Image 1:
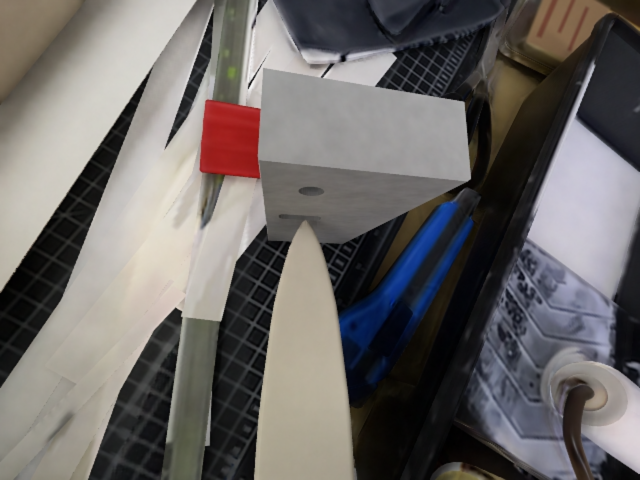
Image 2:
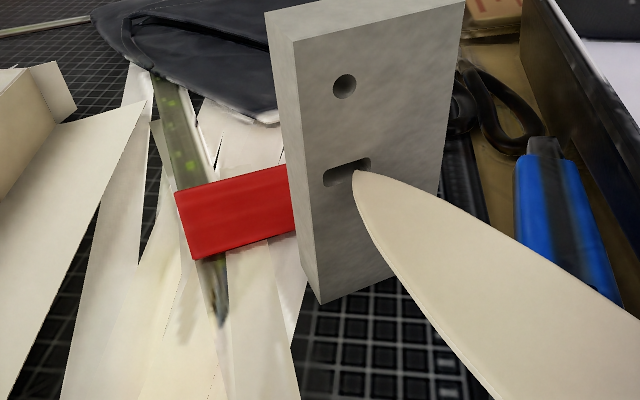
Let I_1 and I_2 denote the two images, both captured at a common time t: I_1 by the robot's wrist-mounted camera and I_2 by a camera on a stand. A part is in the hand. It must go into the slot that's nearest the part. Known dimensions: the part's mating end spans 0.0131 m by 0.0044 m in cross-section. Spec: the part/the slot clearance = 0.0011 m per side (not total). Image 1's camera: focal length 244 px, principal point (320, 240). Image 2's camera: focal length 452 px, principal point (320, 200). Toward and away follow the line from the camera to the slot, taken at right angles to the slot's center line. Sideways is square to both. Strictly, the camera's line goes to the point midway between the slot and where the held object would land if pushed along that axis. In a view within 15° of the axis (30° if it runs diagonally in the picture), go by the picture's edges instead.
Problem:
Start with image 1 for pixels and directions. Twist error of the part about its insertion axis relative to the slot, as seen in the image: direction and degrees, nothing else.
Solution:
counterclockwise 8°
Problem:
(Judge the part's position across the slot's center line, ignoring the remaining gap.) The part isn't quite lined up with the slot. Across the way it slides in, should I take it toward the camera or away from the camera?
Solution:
toward
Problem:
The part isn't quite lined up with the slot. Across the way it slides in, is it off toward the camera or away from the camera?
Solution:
away
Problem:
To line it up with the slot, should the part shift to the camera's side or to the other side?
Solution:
the camera's side
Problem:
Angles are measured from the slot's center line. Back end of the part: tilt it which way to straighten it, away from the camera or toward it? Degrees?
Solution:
Away from the camera, 13°
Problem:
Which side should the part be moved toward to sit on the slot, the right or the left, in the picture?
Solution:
left
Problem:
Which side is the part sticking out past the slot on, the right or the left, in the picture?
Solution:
right
